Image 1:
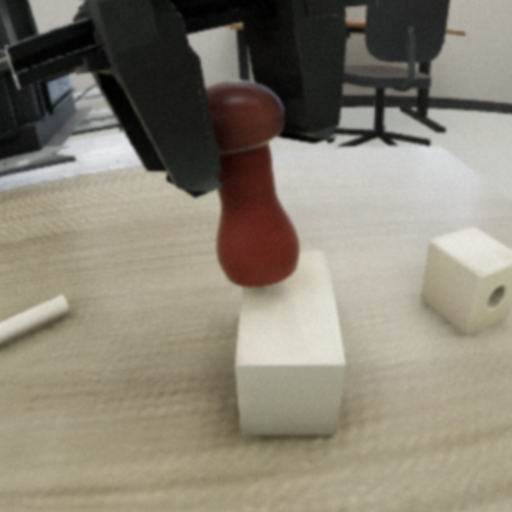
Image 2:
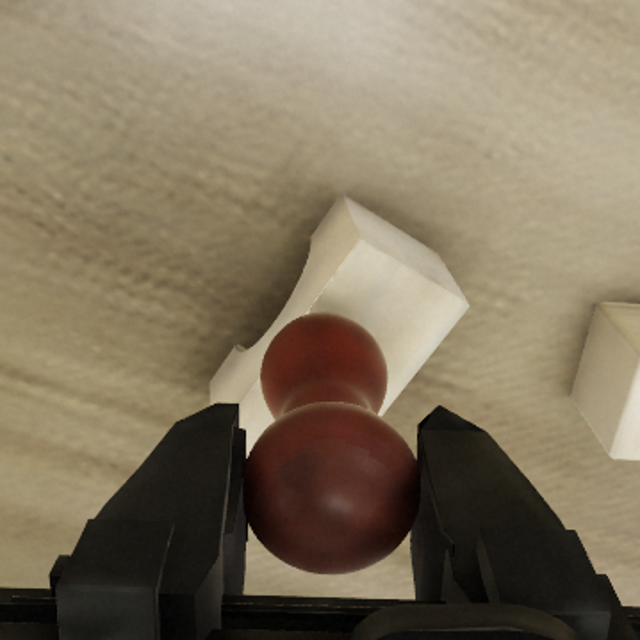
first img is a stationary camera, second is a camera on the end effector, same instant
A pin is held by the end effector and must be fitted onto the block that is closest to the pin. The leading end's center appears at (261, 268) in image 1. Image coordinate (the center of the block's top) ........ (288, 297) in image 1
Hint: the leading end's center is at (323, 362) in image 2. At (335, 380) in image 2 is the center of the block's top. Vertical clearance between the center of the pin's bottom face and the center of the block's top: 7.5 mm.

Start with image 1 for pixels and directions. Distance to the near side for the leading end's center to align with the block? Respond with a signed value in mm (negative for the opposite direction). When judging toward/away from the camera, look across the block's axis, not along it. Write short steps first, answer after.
Image 1: leading end at (261, 268), block at (288, 297)
Image 2: leading end at (323, 362), block at (335, 380)
Let g be the gap along the axis, d the offset away from image 1's camera, and s the offset to the right in image 1
s ≈ -8.0 mm
In image 1 it looks 9.1 mm out along the axis: 0.82 g + 0.58 d + 0.02 s = 9.1
In image 2 it looks -4.2 mm out along the axis: 0.52 g - 0.59 d + 0.61 s = -4.2
Solving: g = 7.5 mm, d = 5.4 mm
So: 5.4
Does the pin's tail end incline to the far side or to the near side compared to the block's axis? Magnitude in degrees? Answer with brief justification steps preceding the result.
Leading end at (261, 268)
50 mm back along its center line: (230, 110)
If it were straight, that would be at (253, 108)
The difference has a component of 1.1 px to the far side
At about 0.81 px/mm, that's 1.1 / 0.81 = 1.4 mm
Its tail end leans asin(1.4 / 50) = 2° that way, so its leading end points to the near side
So: 2 degrees to the far side
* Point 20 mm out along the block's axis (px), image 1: (287, 240)
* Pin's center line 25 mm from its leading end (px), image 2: (326, 420)
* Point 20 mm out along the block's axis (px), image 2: (348, 431)
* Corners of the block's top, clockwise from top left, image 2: (360, 237), (472, 305), (314, 501), (207, 450)
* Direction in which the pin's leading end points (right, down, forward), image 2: [0.00, -0.37, 0.93]
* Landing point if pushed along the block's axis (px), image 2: (319, 345)
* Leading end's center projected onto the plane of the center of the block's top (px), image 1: (262, 288)
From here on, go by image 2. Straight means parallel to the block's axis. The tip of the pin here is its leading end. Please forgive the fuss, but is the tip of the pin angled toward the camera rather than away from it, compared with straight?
No
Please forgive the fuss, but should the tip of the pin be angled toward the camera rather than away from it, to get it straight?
Yes
